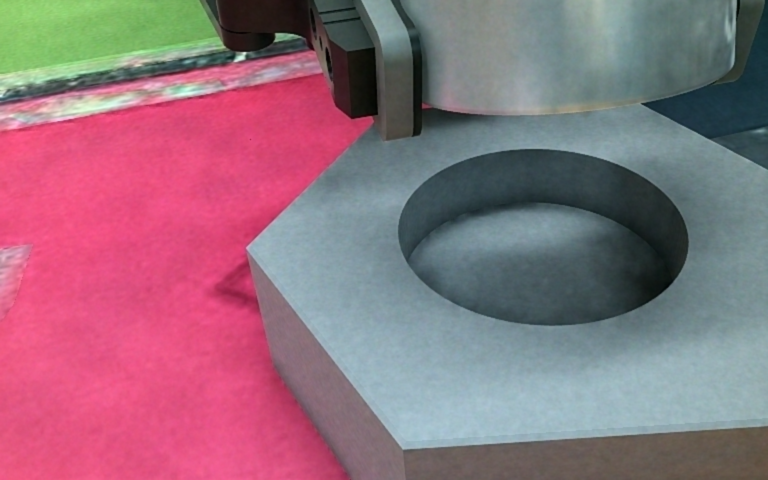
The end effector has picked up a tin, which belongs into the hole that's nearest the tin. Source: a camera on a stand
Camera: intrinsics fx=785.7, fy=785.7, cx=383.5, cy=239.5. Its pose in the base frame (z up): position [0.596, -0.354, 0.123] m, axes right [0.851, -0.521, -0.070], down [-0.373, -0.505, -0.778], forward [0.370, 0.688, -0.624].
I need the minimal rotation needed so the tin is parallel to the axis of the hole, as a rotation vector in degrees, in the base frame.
[16, -5, 0]

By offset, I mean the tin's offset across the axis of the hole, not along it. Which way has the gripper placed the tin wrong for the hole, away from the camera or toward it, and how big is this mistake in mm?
Toward the camera, 4.2 mm.

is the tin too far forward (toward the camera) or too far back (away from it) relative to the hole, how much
too far forward, 4.2 mm

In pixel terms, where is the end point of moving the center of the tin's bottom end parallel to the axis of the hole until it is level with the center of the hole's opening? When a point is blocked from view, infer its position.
(551, 237)

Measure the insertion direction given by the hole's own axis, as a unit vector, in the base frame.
[0.00, 0.00, -1.00]

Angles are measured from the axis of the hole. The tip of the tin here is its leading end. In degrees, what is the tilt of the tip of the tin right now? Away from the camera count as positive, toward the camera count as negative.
-15°

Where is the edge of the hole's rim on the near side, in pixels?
(530, 324)

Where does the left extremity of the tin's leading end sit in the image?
(412, 88)

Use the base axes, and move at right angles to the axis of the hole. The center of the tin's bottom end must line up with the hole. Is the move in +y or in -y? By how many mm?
+y, 5.0 mm

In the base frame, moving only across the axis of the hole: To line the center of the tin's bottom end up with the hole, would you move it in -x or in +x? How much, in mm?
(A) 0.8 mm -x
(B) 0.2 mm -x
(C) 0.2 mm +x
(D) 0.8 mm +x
D

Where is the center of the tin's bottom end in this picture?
(564, 75)

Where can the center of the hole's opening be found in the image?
(539, 225)

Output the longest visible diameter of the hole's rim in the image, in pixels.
290 px

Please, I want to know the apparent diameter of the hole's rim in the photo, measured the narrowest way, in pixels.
176 px

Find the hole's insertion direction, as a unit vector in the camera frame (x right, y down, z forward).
[0.07, 0.78, 0.62]

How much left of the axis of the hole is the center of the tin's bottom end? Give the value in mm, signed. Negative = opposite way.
-2.9

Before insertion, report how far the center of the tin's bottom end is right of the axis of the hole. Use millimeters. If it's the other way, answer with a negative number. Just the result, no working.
2.9

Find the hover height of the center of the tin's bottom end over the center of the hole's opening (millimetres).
39.1 mm

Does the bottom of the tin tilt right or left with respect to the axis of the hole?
right

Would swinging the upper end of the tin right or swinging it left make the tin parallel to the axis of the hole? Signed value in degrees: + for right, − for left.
7

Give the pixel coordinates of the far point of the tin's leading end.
(569, 46)

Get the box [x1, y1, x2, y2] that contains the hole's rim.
[398, 149, 688, 324]

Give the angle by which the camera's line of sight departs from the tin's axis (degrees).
78°

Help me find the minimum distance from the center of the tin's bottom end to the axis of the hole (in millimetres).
5.1 mm
